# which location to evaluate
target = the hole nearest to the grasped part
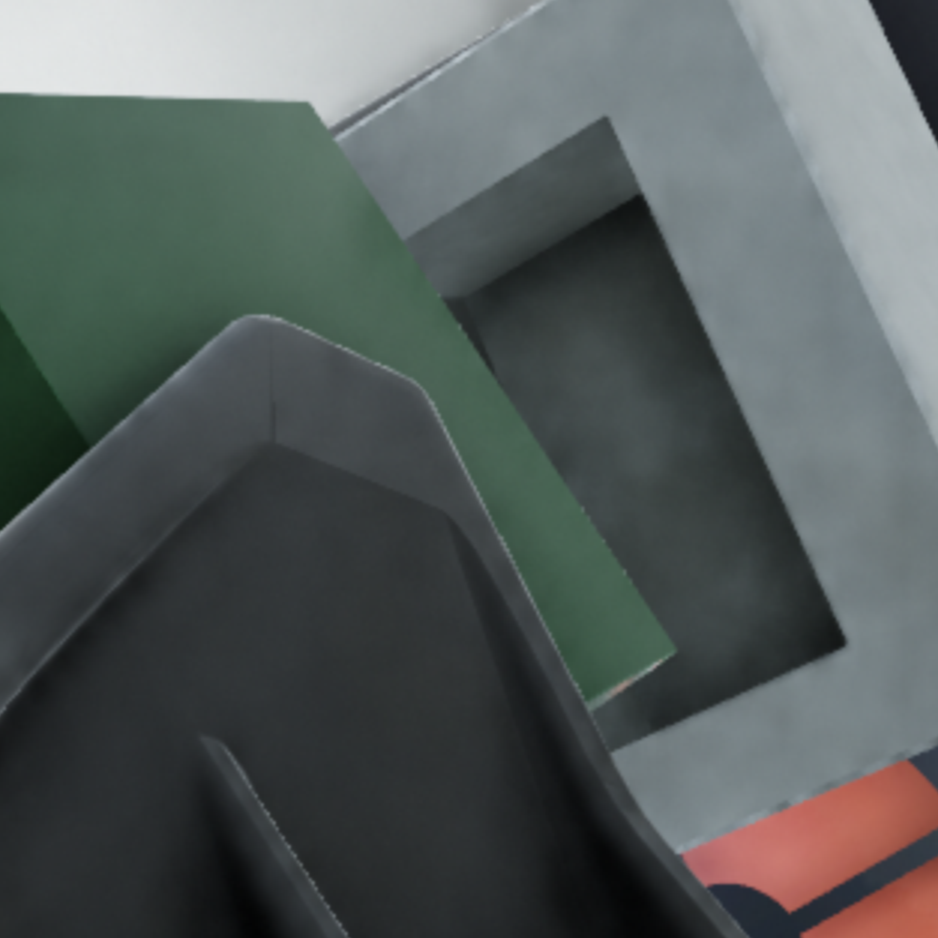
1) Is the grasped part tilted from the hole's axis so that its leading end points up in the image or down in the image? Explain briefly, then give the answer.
Leading end at (337, 492)
10 mm back along its center line: (244, 519)
If it were straight, that would be at (236, 504)
The difference has a component of 15.3 px down in the image
At about 18.01 px/mm, that's 15.3 / 18.01 = 0.8 mm
Its tail end leans asin(0.8 / 10) = 5° that way, so its leading end points up in the image
Answer: Up
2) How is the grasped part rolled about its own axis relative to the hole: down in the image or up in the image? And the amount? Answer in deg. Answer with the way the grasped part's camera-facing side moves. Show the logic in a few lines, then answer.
Across its leading end, its midline runs from (167, 231) to (515, 764)
Matched to the hole, that would run from (199, 205) to (478, 785)
So it's rolled about 9° up in the image
Answer: Up, 9°
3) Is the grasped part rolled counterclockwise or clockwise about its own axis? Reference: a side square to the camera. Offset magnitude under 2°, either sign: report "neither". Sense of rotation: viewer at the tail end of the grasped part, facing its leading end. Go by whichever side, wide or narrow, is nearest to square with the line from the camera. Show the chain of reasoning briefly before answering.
Across its leading end, its midline runs from (167, 231) to (515, 764)
Square to the camera, that would run from (247, 180) to (427, 802)
So it's rolled about 20° counterclockwise
Answer: Counterclockwise
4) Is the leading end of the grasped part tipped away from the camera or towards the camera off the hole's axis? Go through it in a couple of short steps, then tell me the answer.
If it were straight, the grasped part would be seen about 34° from end-on
It's seen about 32° from end-on
Its tail end leans 34 - 32 = 2° towards the camera, so its leading end points away from the camera
Answer: Away
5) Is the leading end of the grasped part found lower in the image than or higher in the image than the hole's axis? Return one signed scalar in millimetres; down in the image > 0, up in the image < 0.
0.4
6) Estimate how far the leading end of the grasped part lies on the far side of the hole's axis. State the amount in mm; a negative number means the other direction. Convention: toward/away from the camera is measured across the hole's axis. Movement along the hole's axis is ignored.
0.5
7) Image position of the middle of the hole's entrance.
(565, 459)
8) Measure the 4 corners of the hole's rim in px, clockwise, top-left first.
(315, 294), (607, 114), (848, 645), (525, 791)
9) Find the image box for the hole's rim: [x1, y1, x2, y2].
[315, 114, 848, 791]
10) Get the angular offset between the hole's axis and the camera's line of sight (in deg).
28°
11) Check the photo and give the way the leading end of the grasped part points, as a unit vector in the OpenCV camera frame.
[0.42, -0.14, 0.90]
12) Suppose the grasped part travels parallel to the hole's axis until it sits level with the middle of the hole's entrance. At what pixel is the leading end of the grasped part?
(560, 465)
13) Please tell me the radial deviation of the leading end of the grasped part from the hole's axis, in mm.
0.6 mm
